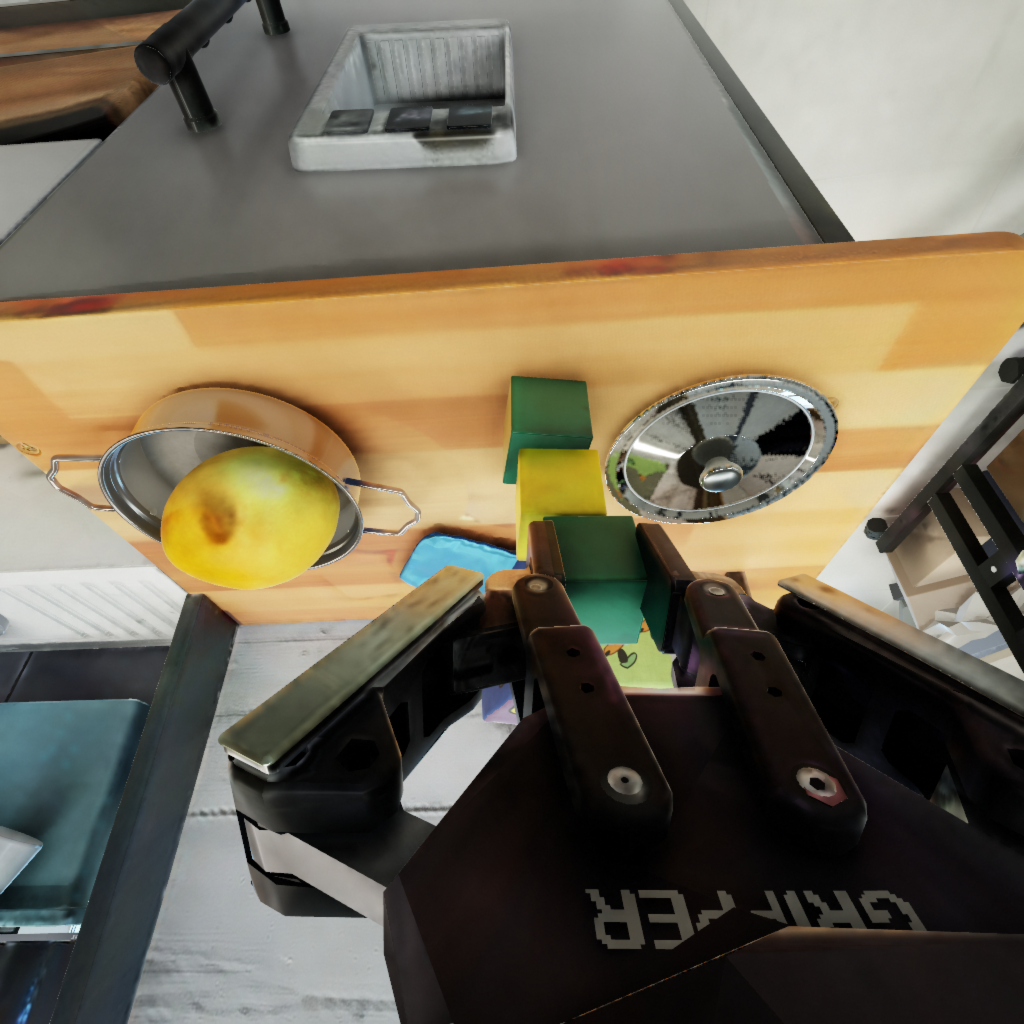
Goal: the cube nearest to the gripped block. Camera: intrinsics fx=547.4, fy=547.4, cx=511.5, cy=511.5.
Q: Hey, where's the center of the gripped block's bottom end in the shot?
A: (583, 548)

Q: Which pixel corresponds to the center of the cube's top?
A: (559, 539)

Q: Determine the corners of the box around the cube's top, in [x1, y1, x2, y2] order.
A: [515, 512, 608, 562]

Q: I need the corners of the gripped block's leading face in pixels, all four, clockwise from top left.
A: (542, 515), (632, 514), (620, 578), (539, 579)

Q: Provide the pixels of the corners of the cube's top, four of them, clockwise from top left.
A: (521, 512), (608, 514), (592, 562), (515, 561)

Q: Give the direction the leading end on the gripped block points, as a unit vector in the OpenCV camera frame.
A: [-0.03, -0.62, 0.78]

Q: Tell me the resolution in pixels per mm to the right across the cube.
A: 2.9

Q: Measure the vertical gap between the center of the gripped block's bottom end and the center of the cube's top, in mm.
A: 6 mm

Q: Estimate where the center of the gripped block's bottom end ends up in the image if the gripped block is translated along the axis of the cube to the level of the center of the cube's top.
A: (582, 532)

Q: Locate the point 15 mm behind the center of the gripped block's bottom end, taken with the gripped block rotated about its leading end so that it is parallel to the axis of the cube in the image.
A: (587, 588)

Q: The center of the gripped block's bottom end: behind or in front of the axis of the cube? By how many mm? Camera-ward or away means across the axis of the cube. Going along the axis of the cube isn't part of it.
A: In front, 3 mm

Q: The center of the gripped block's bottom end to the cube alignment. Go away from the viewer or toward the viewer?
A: Away

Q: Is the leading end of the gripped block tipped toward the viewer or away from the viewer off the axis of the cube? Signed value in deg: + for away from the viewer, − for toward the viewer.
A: 15.9

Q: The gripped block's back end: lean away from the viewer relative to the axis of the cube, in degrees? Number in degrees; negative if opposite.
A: -15.9

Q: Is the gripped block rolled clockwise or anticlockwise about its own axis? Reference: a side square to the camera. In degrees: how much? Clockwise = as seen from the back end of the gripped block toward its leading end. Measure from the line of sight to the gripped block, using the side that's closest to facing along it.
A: Clockwise, 13.3 degrees

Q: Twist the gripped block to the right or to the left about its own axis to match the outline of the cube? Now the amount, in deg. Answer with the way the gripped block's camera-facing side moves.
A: Right, 2.2 degrees

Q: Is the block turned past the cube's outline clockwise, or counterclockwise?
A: counterclockwise

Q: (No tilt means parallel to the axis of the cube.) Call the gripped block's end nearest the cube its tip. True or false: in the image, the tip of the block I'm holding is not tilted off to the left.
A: False

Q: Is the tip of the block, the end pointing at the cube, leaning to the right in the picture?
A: No
